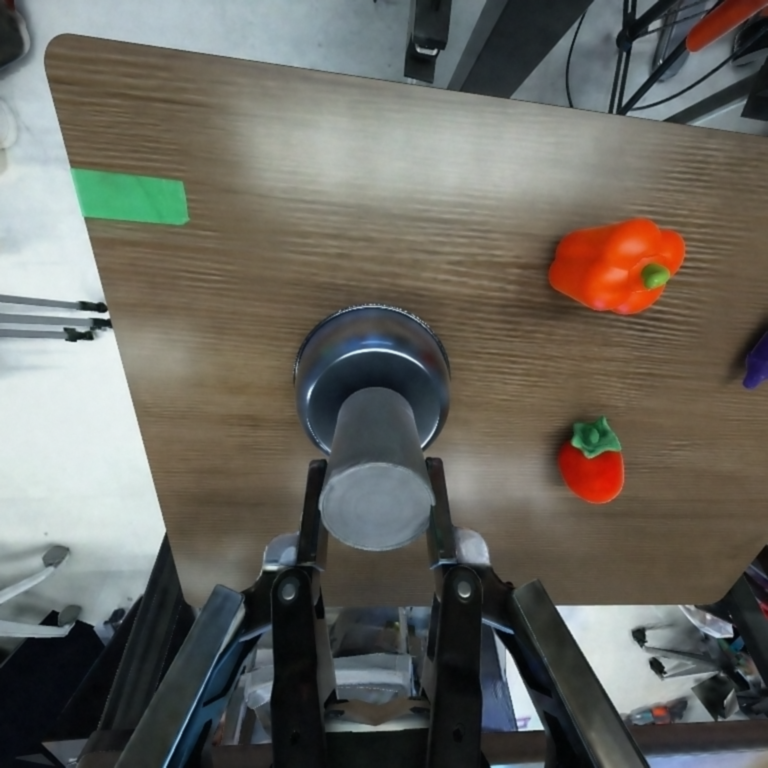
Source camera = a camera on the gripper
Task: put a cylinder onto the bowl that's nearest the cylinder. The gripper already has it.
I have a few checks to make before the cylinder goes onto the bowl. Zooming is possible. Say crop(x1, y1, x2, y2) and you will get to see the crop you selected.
crop(240, 290, 540, 590)
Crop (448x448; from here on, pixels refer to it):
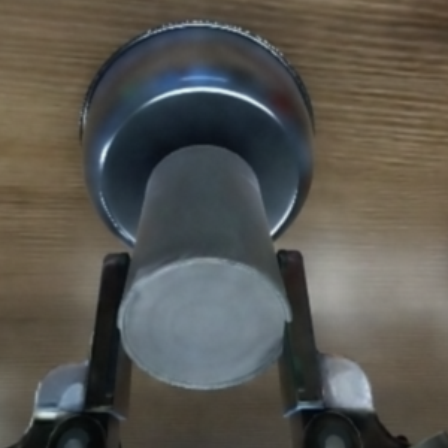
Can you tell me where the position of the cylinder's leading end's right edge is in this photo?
(259, 193)
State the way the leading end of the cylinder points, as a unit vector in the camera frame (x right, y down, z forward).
[-0.03, -0.39, 0.92]
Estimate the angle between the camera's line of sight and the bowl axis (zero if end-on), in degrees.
28.5°
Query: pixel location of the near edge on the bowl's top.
(194, 85)
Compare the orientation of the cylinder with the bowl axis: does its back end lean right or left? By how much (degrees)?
Left, 1.4°
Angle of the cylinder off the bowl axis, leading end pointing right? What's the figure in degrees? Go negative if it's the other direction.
+1.4
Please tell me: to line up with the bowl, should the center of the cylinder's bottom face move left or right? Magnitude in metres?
Left, 0.0005 m
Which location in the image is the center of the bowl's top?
(201, 185)
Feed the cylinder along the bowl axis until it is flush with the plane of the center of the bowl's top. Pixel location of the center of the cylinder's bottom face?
(201, 177)
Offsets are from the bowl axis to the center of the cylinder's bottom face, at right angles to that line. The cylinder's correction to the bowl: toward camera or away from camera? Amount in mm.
Away from camera, 3.5 mm.
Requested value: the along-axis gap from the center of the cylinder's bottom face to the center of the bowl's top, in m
0.0152 m
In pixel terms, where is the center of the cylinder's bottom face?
(203, 196)
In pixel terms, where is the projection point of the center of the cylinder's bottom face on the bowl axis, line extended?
(202, 204)
